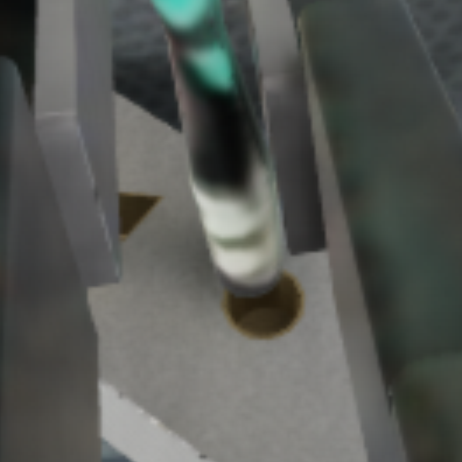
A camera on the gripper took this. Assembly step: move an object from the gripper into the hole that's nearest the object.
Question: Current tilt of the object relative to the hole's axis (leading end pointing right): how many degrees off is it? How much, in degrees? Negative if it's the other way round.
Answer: 1

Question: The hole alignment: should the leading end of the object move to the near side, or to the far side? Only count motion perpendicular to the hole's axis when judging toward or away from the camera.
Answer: near side

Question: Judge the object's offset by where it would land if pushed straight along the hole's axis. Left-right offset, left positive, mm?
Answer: 1.7 mm

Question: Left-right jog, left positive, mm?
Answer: -1.7 mm

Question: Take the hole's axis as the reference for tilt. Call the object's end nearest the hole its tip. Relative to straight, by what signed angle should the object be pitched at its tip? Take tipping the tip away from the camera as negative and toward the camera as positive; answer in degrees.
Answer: +2°

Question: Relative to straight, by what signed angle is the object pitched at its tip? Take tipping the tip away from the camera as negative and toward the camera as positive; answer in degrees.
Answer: -2°

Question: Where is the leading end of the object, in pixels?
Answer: (249, 266)

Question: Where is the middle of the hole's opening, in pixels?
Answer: (263, 301)

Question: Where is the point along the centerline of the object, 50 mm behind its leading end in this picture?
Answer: (223, 99)

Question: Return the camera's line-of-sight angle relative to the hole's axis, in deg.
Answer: 26°

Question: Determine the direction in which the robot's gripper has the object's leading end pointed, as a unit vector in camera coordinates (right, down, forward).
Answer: [0.10, 0.50, 0.86]

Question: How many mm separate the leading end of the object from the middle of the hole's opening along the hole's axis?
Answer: 5.9 mm

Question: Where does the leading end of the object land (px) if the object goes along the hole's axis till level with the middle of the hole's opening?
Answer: (250, 283)

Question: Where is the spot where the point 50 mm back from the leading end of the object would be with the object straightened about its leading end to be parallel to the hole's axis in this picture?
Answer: (230, 88)

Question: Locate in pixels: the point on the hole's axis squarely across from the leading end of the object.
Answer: (261, 285)
